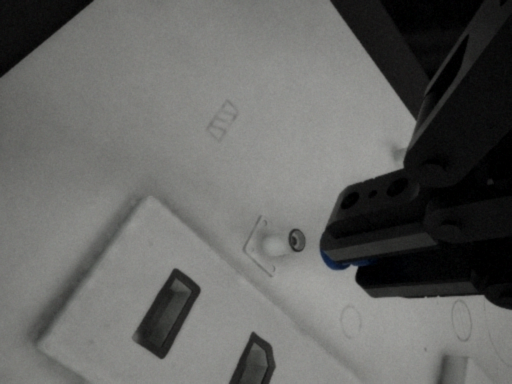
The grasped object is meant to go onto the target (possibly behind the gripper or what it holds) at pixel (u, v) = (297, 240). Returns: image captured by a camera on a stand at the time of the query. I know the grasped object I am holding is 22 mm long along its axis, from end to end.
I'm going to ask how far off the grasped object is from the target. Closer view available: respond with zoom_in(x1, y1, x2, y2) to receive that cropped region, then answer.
zoom_in(280, 210, 380, 310)
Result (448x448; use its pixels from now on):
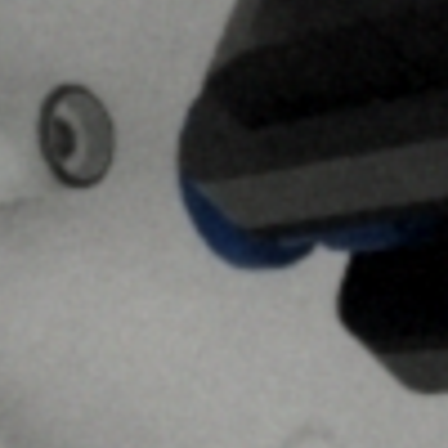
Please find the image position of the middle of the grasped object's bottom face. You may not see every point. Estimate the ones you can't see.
(239, 175)
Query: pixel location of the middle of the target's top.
(80, 135)
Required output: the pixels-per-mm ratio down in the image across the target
12.7
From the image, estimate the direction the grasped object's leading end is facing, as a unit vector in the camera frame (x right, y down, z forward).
[-0.63, 0.22, 0.75]
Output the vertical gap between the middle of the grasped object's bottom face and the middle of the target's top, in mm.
12.2 mm
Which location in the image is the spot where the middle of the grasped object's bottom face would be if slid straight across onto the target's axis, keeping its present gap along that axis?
(197, 113)
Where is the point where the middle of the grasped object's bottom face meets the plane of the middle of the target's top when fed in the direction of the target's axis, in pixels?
(120, 193)
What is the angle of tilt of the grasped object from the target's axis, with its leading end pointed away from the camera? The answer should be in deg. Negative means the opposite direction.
1.7
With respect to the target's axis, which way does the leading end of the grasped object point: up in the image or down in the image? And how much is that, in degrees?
down, 0.9°
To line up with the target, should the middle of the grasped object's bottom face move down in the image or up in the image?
up
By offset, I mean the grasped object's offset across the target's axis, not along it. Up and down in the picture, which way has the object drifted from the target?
Down
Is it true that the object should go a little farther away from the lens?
No
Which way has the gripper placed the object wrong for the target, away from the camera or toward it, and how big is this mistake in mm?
Away from the camera, 3.4 mm.
